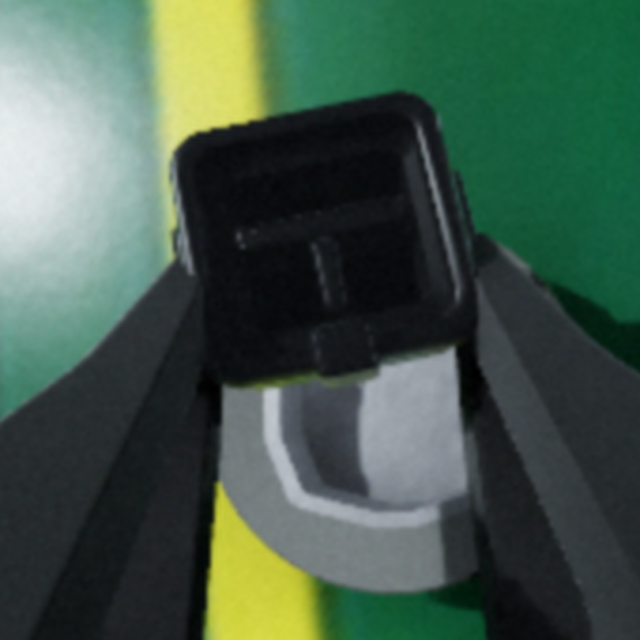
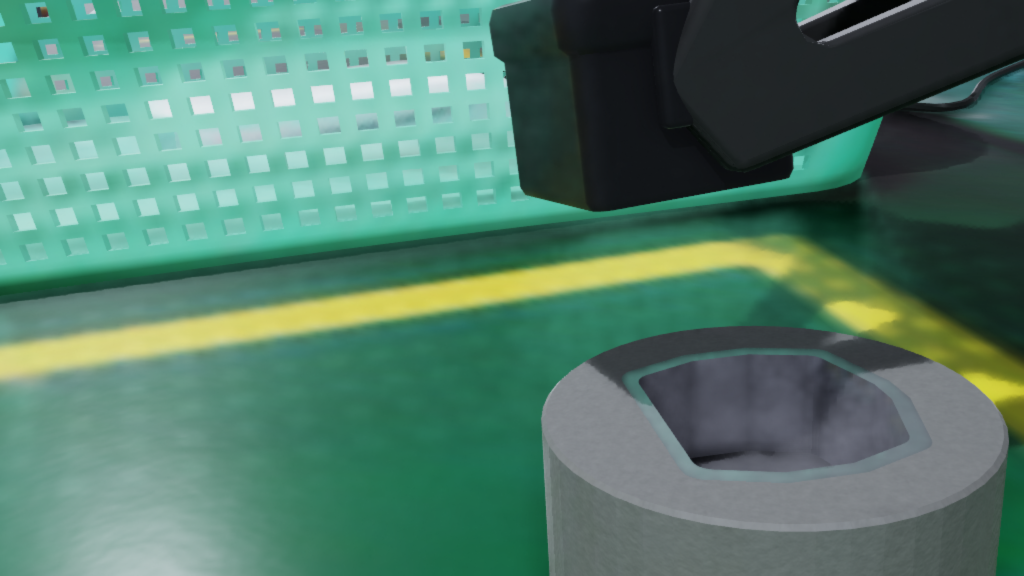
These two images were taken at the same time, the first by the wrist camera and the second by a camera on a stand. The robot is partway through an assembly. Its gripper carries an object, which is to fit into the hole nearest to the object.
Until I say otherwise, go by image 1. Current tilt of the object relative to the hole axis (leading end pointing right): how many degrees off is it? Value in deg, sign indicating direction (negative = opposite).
-8

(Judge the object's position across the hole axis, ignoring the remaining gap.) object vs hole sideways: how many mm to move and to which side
3.0 mm, right

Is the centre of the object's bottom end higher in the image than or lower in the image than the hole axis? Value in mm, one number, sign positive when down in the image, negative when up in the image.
-16.4

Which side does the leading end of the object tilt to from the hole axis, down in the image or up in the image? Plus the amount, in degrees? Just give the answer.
down, 3°

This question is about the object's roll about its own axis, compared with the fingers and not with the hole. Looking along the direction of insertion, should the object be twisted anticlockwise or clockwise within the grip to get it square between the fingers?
clockwise
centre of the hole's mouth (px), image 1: (390, 404)
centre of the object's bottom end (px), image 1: (332, 274)
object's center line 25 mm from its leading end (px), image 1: (320, 229)
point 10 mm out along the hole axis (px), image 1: (382, 403)
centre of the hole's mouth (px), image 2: (764, 406)
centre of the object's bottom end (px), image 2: (649, 185)
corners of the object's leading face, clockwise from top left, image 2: (515, 194), (692, 163), (803, 176), (595, 214)
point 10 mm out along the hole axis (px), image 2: (766, 339)
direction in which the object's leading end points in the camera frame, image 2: [0.13, 0.97, 0.21]
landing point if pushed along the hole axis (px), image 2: (653, 429)
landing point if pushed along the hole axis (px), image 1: (370, 302)
